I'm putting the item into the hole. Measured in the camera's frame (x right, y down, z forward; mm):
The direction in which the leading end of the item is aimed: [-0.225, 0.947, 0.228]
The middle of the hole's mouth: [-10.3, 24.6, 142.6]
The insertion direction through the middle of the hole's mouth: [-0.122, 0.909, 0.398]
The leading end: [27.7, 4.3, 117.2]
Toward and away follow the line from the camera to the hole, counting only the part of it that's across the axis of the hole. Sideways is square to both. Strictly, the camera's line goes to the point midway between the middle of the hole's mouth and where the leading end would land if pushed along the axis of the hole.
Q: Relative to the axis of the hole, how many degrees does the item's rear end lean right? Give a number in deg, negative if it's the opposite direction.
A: 5
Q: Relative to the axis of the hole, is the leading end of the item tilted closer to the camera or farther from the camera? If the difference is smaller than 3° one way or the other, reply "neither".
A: closer
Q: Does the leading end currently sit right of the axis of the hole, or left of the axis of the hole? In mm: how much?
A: right, 36 mm
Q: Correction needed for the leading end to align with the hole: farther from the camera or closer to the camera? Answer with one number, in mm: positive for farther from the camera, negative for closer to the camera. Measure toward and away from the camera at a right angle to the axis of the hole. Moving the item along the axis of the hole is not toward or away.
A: 10
